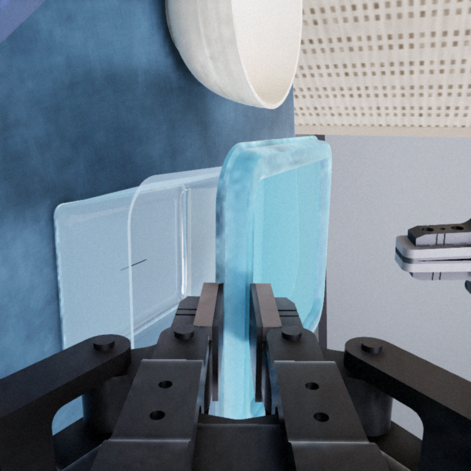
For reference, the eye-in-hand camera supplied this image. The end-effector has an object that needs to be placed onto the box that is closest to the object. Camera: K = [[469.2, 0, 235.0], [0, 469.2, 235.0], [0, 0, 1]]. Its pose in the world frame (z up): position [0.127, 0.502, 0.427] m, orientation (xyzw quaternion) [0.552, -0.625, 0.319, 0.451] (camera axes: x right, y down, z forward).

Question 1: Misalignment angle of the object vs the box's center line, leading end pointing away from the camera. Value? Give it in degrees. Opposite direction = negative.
-1
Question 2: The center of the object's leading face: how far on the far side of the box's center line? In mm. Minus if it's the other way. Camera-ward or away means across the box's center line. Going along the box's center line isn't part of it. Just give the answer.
-5
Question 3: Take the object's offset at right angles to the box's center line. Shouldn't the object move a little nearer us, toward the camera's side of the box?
No
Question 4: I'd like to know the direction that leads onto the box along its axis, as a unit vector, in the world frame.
[0.00, 0.00, -1.00]
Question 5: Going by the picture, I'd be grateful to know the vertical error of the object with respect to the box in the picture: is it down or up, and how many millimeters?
Up, 11 mm
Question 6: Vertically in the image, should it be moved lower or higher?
Lower
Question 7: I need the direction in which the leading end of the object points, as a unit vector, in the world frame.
[0.01, 0.02, -1.00]
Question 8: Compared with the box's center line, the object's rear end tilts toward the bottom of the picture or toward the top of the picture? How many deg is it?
0°
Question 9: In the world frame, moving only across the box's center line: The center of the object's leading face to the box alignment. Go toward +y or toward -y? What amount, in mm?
-y, 1 mm
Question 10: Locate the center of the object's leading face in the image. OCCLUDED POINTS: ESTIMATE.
(279, 261)
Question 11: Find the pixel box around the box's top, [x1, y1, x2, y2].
[123, 160, 264, 457]
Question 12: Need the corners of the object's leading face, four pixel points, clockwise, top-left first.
(215, 144), (319, 134), (310, 317), (215, 466)
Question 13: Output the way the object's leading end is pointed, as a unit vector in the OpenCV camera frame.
[-0.93, -0.10, 0.37]
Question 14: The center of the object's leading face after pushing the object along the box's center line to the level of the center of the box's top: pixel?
(212, 253)
